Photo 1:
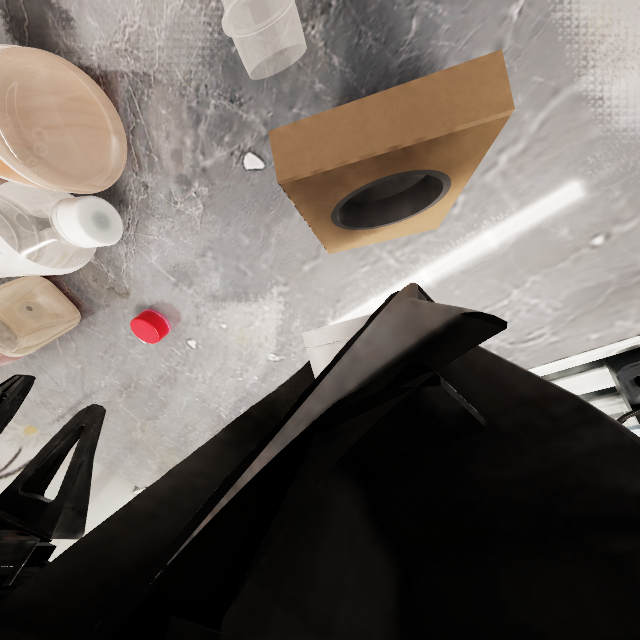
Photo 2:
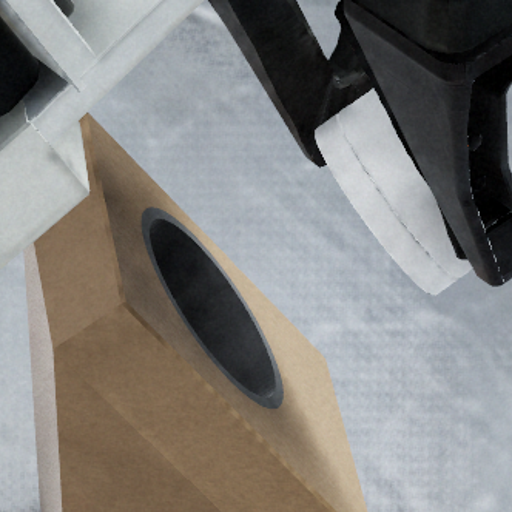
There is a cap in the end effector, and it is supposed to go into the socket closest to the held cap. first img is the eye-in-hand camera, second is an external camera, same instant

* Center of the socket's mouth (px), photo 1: (387, 205)
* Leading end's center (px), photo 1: (352, 319)
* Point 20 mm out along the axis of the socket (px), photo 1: (399, 265)
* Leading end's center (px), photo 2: (375, 212)
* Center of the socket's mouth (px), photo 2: (213, 307)
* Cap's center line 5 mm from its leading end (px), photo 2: (401, 193)
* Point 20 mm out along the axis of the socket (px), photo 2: (314, 239)
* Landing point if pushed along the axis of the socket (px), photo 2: (190, 335)
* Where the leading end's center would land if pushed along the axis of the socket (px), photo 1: (331, 206)

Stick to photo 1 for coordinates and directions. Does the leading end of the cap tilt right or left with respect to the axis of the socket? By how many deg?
5° left

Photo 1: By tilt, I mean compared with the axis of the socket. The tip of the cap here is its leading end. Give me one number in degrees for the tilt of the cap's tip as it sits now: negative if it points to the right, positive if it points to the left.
+5°

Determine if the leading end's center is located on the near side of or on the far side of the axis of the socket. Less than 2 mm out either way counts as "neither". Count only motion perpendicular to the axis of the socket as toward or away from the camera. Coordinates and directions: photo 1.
Near side

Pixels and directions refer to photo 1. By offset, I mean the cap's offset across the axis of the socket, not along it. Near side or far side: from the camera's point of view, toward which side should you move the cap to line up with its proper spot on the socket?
Far side

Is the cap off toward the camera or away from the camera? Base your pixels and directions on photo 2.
toward the camera

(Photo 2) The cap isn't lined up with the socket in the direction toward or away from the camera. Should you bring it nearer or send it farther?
Farther
